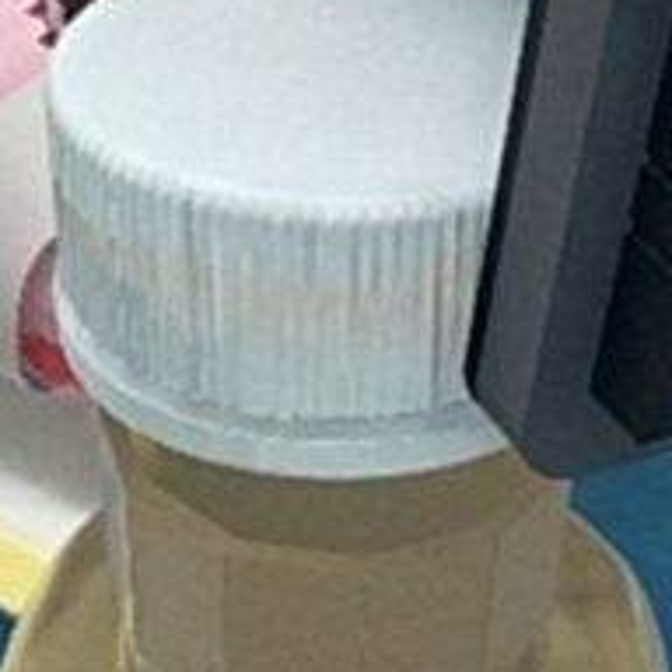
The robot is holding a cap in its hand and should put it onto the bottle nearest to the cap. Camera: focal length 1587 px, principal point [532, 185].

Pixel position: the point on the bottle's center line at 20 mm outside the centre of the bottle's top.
[356, 139]
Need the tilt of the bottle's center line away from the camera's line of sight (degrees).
48°
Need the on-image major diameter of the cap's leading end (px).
559 px
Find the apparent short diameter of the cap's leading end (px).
329 px
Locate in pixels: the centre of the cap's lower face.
[343, 292]
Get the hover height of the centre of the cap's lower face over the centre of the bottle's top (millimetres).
3.7 mm
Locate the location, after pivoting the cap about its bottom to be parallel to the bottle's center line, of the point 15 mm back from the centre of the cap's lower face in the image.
[350, 107]
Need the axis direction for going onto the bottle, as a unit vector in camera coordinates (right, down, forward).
[-0.10, 0.82, 0.57]
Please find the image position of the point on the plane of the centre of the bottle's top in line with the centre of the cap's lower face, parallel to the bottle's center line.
[341, 333]
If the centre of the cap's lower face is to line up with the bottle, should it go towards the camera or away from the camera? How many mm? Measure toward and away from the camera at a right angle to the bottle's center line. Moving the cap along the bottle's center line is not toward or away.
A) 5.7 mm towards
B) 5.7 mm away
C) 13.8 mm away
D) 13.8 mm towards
A
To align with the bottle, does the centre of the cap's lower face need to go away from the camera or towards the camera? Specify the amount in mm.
towards, 5.7 mm
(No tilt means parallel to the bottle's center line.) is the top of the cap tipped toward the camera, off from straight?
no
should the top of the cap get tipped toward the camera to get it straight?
yes
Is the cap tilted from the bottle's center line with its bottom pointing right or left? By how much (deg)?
right, 1°
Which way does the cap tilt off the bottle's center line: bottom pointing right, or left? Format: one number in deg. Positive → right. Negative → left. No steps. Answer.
1
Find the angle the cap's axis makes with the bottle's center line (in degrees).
3°
